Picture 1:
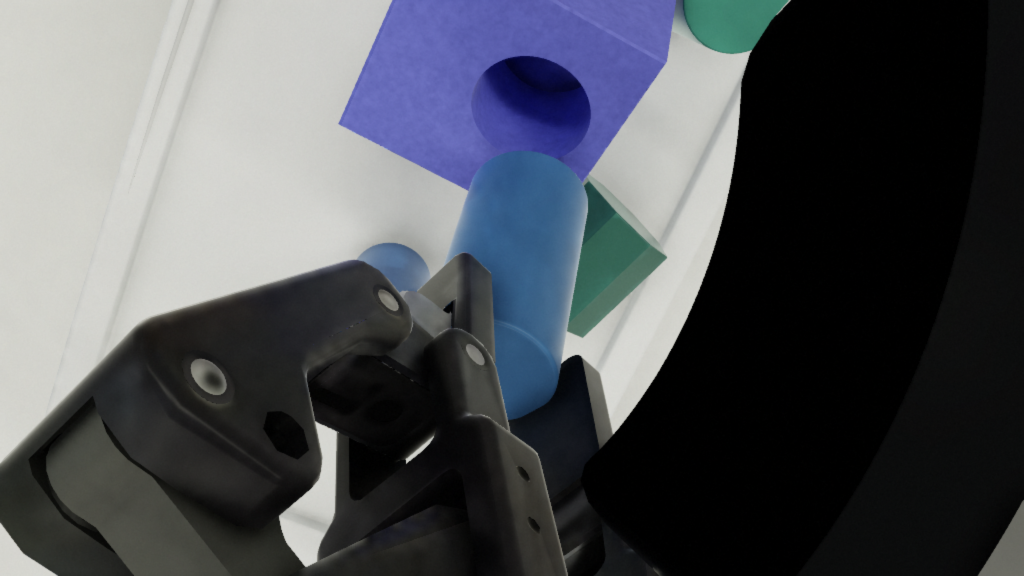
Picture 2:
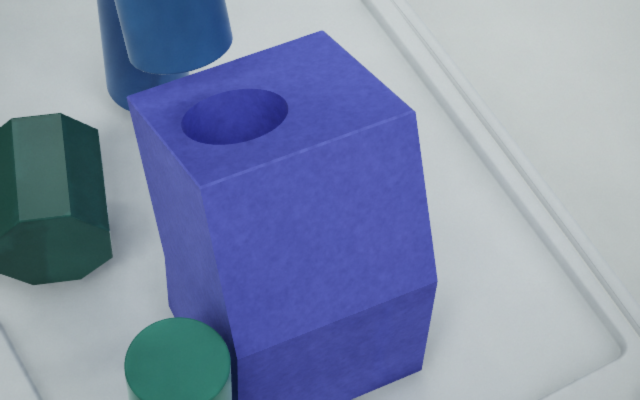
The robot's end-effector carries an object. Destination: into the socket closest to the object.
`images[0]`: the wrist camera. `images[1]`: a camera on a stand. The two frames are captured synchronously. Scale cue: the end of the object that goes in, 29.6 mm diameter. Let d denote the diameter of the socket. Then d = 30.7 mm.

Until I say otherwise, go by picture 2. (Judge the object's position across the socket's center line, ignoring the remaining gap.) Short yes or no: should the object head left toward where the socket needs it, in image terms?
No
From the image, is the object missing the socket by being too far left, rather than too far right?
Yes
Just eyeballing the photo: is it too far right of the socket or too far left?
It's too far left.
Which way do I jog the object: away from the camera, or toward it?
toward
